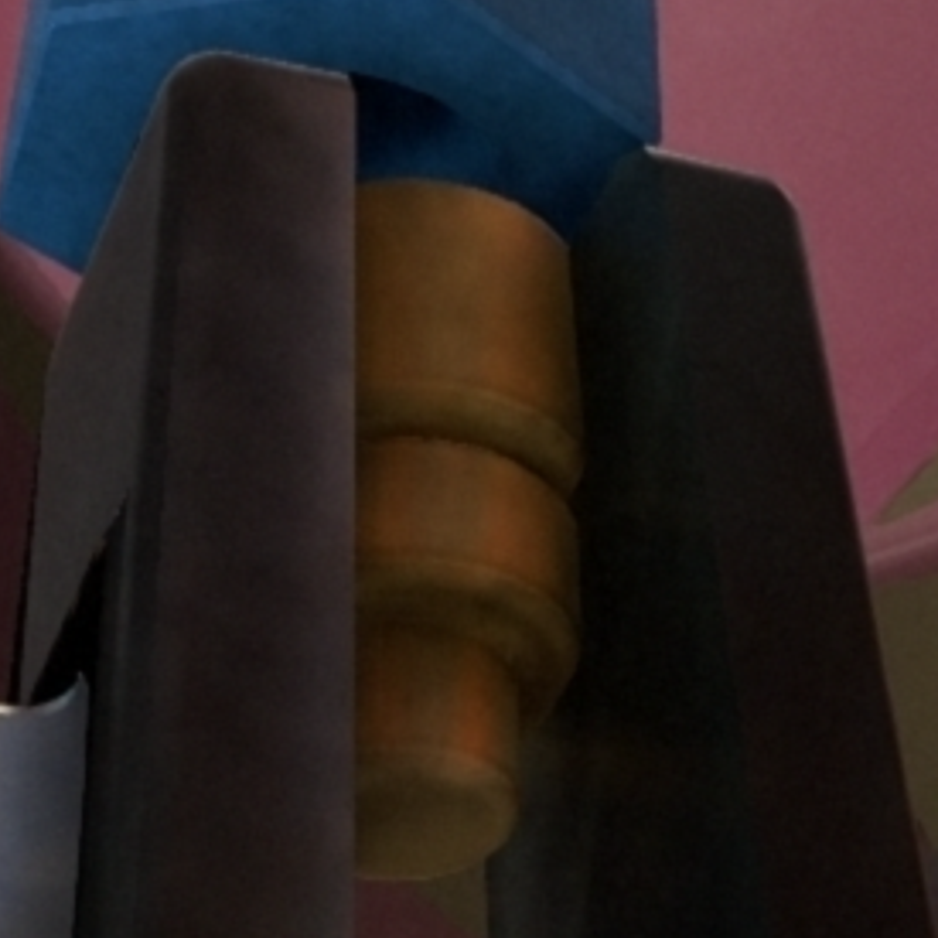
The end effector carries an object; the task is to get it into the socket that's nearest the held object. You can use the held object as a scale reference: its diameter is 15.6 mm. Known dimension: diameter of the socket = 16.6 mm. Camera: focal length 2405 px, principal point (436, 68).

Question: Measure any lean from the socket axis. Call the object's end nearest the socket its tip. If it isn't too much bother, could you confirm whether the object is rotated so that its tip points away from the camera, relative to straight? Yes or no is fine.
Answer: Yes

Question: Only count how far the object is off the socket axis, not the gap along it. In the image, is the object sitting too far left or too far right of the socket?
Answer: Right

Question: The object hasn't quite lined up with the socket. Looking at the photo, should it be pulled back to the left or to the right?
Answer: It should be pulled back to the left.

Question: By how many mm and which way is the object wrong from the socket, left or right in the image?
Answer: 4 mm right
